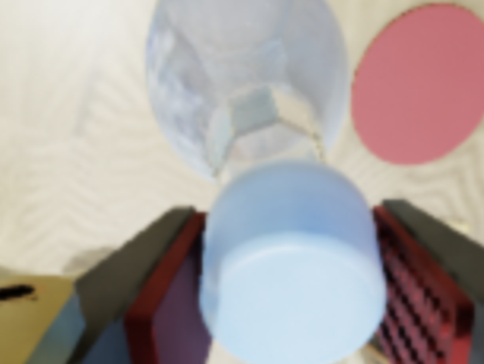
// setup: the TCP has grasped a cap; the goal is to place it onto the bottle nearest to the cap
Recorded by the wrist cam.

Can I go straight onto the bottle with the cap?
No. Tilt the cap's rear end 7° right and 3° closer to the camera, pivoting on its leading end. Then push it straight on.
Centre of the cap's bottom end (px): (289, 233)
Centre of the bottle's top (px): (274, 178)
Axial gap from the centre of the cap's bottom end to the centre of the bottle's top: 23 mm
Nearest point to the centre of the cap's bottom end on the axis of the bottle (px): (287, 233)
